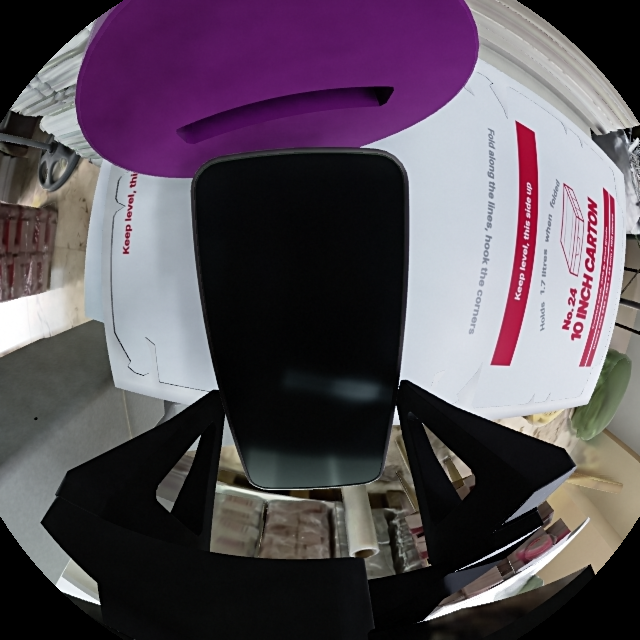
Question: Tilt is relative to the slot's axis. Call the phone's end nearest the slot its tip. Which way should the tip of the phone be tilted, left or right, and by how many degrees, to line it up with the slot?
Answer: Left, 11 degrees

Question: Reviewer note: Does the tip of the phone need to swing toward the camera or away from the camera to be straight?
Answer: The tip needs to swing 4° away from the camera.

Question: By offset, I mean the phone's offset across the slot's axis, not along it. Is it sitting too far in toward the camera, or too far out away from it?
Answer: Too far in toward the camera
